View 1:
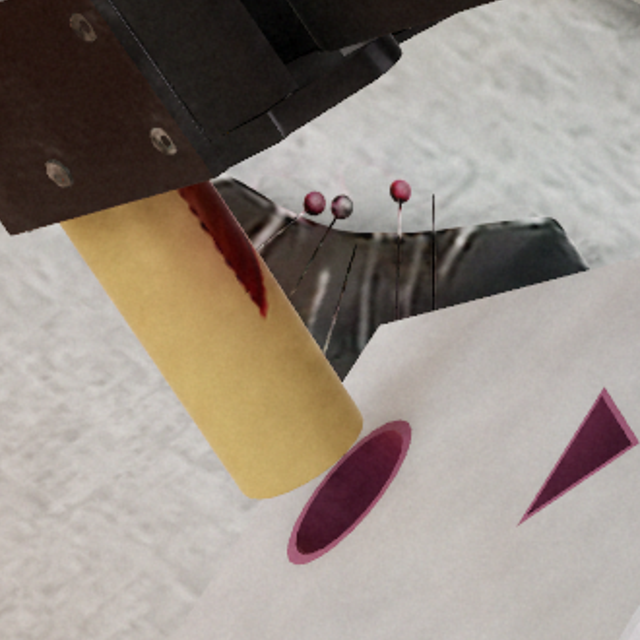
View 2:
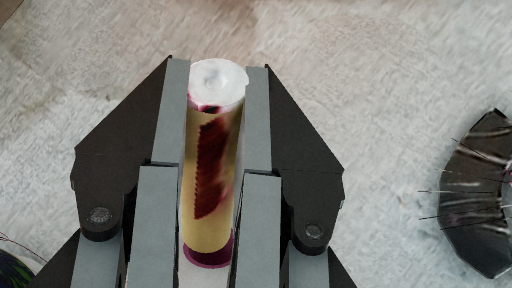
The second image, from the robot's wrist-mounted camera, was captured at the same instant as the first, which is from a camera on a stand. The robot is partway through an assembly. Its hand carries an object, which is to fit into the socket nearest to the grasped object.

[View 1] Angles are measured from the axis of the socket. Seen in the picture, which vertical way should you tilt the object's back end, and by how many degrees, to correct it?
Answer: Down, 16°

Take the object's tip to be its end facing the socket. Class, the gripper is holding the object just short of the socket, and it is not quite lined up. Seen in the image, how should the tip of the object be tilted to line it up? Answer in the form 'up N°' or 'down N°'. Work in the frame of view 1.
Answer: up 16°

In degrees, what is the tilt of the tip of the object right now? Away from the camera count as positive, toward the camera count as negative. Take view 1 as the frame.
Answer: +5°

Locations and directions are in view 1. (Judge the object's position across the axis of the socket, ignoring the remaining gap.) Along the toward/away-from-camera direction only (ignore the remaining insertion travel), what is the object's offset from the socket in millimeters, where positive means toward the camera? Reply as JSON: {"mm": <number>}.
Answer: {"mm": 3.0}
